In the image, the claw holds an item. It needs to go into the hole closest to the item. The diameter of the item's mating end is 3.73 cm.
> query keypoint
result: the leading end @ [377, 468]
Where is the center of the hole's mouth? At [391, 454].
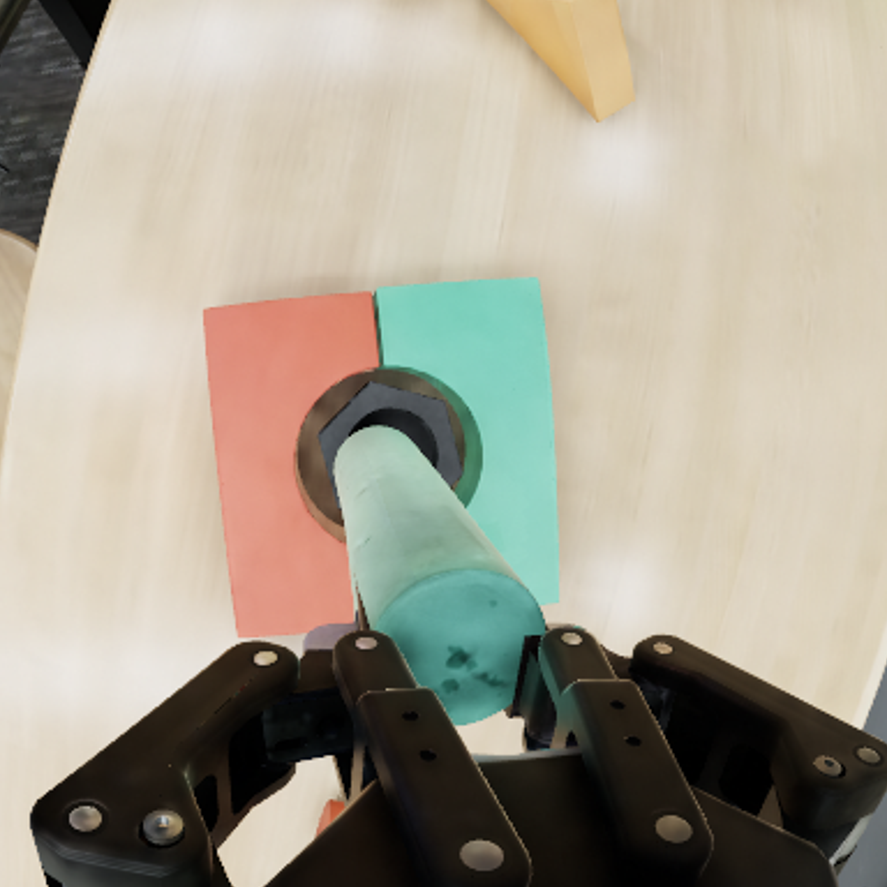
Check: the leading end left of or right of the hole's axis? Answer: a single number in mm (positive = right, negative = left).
-6.9
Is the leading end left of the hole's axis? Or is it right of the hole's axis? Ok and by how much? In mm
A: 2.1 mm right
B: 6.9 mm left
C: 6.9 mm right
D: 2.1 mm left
B
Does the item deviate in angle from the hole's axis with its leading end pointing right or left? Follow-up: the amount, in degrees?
Left, 2°
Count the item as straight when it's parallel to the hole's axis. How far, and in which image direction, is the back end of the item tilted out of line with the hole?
2° to the right
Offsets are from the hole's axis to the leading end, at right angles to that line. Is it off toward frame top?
No
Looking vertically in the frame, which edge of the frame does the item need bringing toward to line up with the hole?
The top edge
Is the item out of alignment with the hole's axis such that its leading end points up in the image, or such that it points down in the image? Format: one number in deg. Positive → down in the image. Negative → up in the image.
-9
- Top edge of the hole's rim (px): [392, 407]
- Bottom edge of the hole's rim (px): [391, 501]
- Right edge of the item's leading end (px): [421, 468]
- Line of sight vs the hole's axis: 7°
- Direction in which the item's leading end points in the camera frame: [-0.01, -0.26, 0.97]
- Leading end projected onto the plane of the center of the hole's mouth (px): [375, 466]
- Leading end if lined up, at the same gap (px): [394, 456]
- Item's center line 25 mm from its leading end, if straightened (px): [383, 475]
